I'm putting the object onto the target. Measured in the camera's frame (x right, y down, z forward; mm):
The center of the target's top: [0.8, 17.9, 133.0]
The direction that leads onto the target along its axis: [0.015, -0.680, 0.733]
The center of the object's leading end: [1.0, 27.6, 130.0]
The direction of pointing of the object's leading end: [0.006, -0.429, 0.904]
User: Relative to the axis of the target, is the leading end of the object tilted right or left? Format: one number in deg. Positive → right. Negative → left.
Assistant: 0
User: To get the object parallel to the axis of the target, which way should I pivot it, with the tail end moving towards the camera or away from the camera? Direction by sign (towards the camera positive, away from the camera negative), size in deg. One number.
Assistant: -17
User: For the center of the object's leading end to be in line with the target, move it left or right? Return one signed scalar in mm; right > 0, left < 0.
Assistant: 0
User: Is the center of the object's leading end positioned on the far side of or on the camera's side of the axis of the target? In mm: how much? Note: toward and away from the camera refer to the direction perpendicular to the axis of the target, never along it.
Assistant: 5 mm to the far side
